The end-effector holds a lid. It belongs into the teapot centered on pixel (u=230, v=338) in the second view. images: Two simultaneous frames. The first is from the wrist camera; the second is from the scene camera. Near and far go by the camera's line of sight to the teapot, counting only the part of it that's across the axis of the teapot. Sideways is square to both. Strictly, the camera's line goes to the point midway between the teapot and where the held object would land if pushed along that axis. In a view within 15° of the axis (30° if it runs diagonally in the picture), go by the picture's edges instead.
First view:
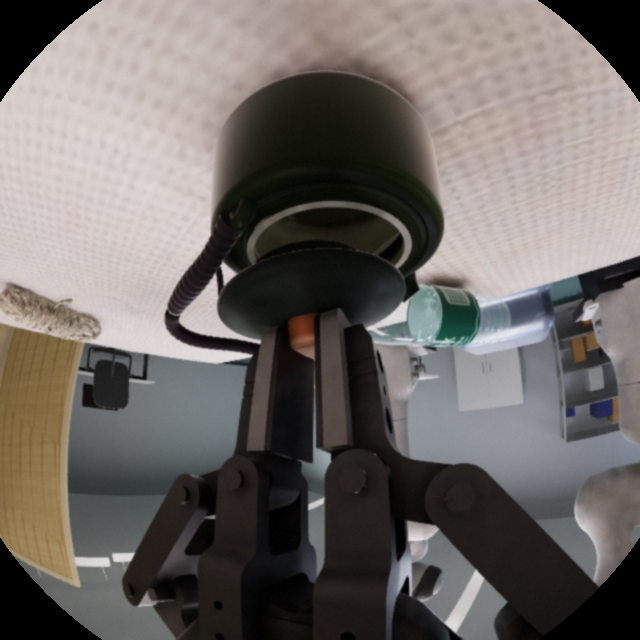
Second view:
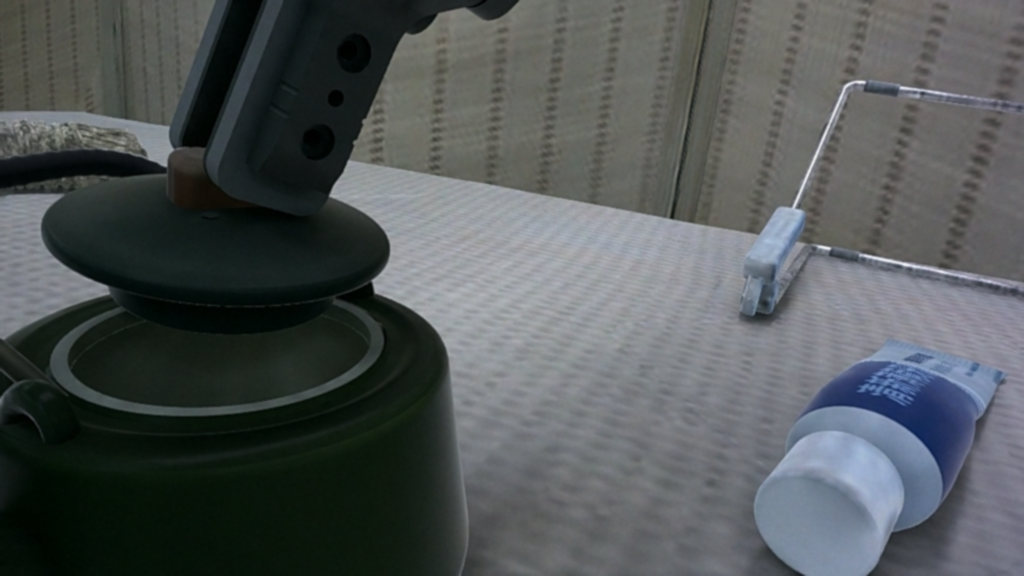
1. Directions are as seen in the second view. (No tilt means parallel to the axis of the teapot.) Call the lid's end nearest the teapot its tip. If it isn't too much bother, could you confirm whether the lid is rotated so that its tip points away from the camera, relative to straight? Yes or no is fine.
Yes
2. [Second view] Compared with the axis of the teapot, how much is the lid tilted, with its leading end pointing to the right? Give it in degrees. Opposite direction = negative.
-5.0
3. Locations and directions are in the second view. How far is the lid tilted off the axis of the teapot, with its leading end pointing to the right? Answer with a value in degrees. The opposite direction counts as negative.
-5.0
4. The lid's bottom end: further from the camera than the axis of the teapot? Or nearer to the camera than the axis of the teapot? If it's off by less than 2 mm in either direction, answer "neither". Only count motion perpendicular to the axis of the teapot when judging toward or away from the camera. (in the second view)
further
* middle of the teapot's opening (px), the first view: (329,256)
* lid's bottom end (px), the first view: (308,278)
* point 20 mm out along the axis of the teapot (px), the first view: (332,309)
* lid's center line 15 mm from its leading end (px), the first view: (313,317)
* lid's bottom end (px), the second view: (228,284)
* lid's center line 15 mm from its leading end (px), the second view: (232,214)
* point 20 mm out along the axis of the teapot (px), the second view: (225,239)
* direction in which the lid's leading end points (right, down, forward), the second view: [-0.21, 0.90, 0.38]
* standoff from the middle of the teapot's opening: 8.4 mm
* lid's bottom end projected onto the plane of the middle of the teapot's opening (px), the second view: (230,323)
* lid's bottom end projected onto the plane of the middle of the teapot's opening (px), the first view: (308,257)
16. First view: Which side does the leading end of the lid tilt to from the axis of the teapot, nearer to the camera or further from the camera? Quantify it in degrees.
further, 5.1°
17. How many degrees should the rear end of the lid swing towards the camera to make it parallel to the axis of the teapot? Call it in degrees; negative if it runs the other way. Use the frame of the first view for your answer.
-5.1
